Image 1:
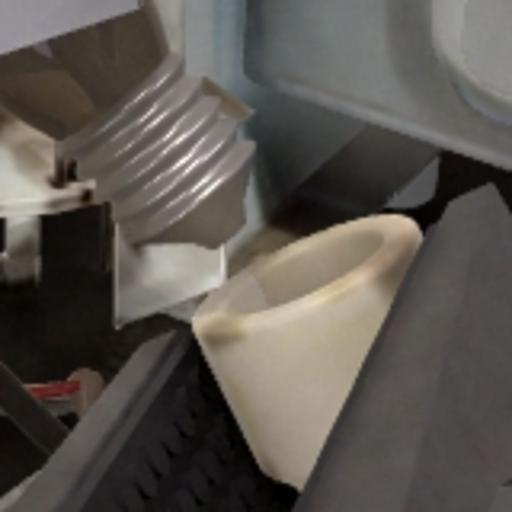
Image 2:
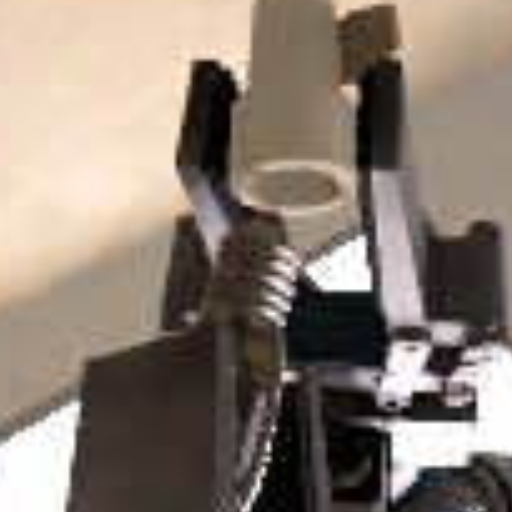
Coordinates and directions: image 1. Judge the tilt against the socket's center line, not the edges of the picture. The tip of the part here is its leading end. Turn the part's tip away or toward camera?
away
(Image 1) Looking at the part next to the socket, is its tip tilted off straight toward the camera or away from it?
Its tip is tilted off toward the camera.
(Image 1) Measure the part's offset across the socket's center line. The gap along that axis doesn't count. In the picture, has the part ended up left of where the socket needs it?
Yes
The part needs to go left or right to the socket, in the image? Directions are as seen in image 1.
Right
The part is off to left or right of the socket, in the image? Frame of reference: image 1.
Left
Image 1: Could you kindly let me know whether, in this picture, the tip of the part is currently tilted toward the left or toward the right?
The tip is tilted toward the right.
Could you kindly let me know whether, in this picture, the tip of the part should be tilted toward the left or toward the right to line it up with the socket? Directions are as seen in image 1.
The tip should be tilted toward the left.
